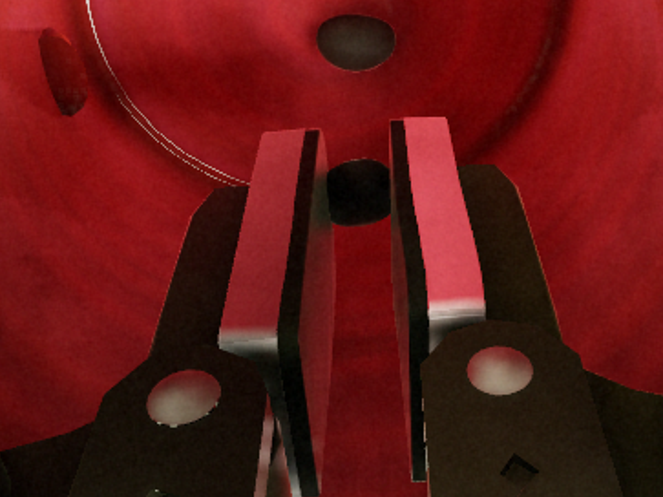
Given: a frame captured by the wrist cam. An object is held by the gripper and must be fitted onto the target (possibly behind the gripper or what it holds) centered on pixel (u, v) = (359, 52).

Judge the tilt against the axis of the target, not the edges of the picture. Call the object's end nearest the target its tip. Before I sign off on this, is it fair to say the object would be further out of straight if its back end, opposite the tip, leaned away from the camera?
Yes

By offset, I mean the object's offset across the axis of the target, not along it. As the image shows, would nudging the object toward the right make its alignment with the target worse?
No

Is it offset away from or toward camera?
Away
